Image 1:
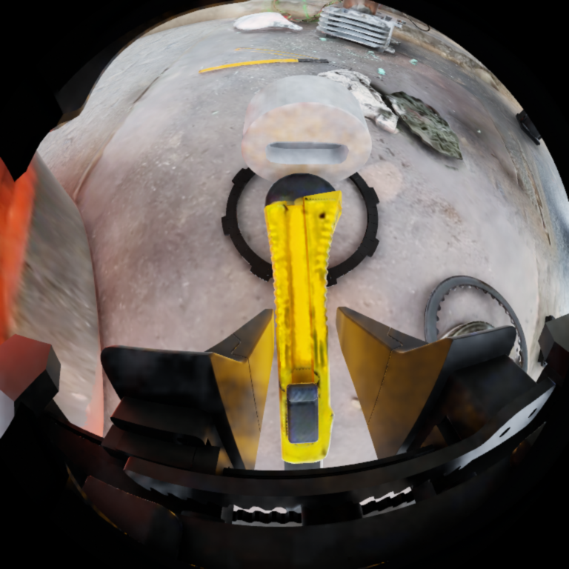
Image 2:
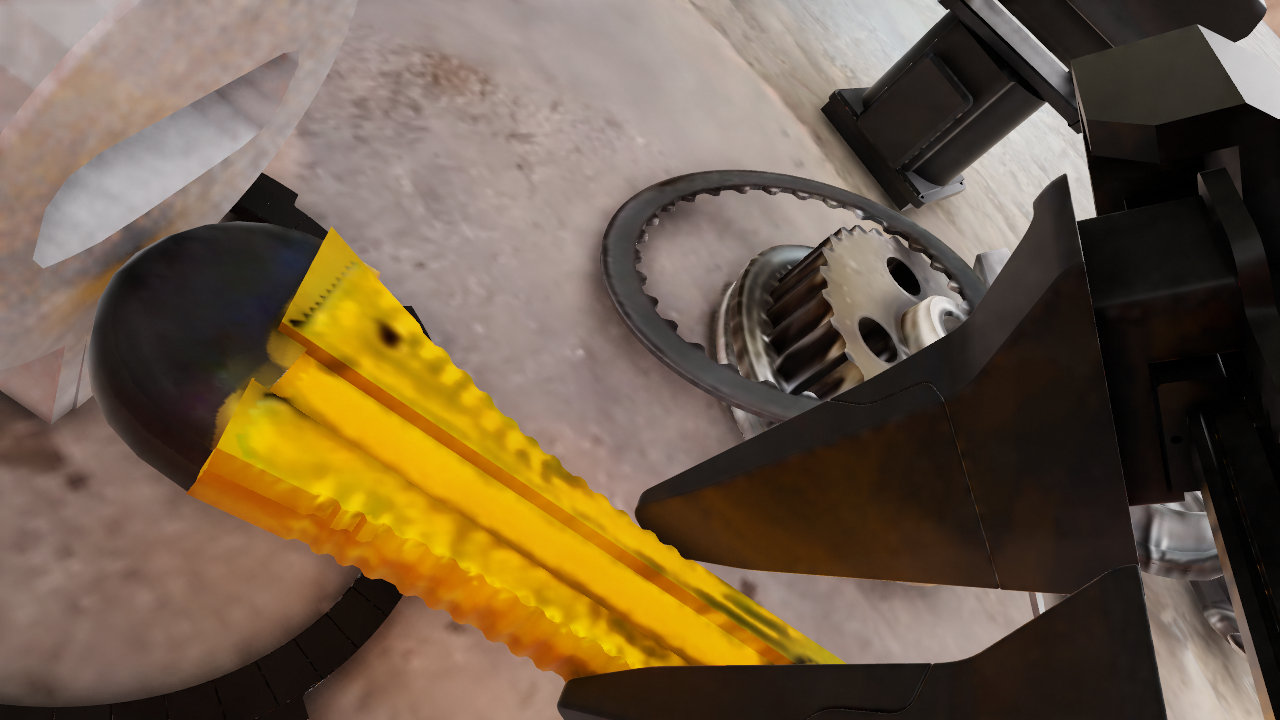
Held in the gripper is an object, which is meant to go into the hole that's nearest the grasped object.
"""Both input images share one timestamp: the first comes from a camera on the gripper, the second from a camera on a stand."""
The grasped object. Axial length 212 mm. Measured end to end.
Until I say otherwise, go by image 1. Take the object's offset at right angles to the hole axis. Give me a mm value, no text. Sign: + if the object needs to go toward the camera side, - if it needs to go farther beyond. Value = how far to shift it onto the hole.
20.5

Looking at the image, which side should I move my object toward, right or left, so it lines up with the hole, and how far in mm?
Right, 4.5 mm

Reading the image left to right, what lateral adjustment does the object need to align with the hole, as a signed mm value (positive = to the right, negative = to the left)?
+4.5 mm

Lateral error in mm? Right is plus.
-4.5 mm

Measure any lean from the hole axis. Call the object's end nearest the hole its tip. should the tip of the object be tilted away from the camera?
no
